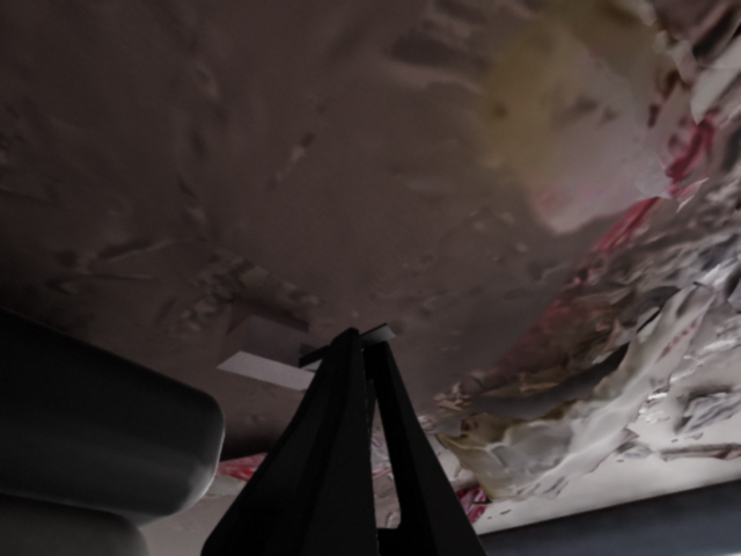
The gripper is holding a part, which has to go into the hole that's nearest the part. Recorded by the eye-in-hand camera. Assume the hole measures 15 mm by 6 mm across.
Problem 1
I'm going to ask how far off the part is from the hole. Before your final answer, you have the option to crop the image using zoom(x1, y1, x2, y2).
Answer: zoom(260, 310, 380, 430)
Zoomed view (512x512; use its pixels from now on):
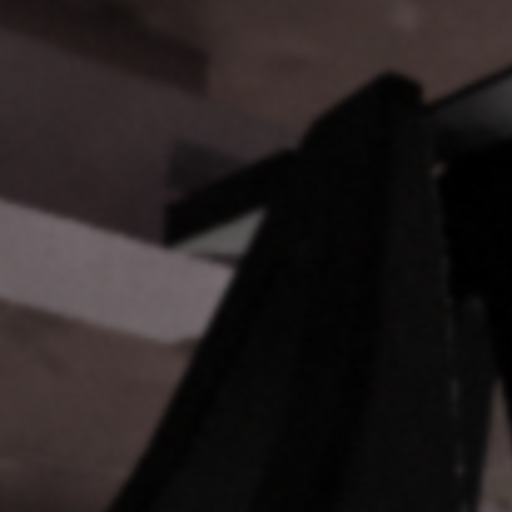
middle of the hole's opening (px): (227,180)
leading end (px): (219,231)
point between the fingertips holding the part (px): (430,122)
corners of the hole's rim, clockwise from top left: (175,137), (287,174), (278,223), (163,186)
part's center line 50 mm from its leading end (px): (463,130)
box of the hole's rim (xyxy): [163, 137, 287, 223]
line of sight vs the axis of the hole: 28°
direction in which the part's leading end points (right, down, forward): [-0.55, 0.36, 0.76]
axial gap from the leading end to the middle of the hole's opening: 0.64 cm
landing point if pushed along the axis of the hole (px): (194,241)
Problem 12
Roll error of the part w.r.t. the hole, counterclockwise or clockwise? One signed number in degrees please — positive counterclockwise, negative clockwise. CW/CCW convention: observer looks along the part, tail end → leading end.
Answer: +13
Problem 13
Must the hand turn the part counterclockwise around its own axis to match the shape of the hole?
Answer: no
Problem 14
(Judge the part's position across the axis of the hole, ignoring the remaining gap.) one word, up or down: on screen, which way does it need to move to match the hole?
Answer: up
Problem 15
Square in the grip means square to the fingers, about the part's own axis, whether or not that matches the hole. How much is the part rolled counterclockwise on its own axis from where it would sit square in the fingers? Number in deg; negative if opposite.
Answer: +14
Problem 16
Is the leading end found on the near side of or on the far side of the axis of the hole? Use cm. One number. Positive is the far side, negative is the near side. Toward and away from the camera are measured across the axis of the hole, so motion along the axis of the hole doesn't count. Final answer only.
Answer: -0.65
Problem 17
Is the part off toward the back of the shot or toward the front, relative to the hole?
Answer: Toward the front
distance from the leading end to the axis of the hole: 0.82 cm
